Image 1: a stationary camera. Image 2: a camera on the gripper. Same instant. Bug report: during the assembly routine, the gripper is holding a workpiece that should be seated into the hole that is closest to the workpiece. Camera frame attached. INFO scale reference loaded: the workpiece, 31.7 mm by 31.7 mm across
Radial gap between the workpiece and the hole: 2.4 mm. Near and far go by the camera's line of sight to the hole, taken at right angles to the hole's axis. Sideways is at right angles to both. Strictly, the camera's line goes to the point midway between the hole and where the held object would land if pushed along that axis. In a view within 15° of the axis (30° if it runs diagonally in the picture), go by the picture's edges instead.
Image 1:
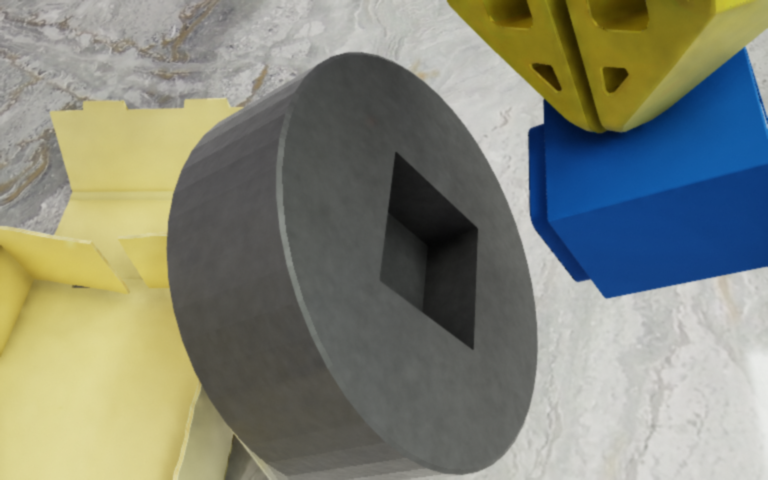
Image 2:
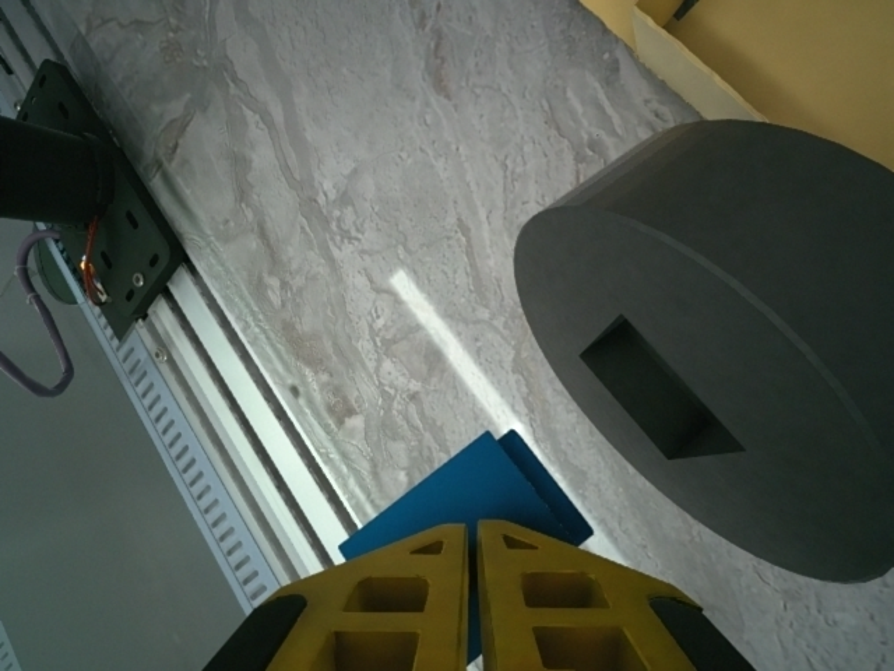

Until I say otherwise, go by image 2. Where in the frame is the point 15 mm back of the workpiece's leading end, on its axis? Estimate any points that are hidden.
(495,518)
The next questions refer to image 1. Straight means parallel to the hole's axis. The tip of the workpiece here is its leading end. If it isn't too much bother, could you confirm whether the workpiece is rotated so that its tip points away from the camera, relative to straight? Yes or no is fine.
No
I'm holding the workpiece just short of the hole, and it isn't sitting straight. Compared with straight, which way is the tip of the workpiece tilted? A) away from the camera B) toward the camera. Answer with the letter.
B
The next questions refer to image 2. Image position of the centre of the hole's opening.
(647,394)
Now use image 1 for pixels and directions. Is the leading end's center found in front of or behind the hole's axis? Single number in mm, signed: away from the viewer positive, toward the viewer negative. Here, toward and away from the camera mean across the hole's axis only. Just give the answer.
-1
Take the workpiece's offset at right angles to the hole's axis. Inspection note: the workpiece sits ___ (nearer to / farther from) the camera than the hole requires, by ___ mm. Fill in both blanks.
Nearer to, 1 mm
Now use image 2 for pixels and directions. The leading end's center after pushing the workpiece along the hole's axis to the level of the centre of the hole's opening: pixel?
(649,393)
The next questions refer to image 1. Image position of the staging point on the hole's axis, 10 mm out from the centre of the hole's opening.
(469,239)
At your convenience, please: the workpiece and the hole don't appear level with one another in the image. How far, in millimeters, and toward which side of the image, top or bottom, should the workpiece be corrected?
Toward the bottom, 1 mm
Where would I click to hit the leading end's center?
(553,205)
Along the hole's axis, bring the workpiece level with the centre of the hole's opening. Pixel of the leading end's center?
(431,248)
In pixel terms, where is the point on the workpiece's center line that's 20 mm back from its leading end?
(648,179)
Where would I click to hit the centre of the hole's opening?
(434,251)
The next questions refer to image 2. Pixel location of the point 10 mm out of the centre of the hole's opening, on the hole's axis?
(617,419)
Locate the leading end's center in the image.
(547,476)
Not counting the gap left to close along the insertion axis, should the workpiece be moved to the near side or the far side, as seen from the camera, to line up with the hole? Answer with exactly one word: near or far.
far
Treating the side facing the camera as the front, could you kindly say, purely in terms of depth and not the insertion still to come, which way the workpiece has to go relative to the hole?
Toward the back
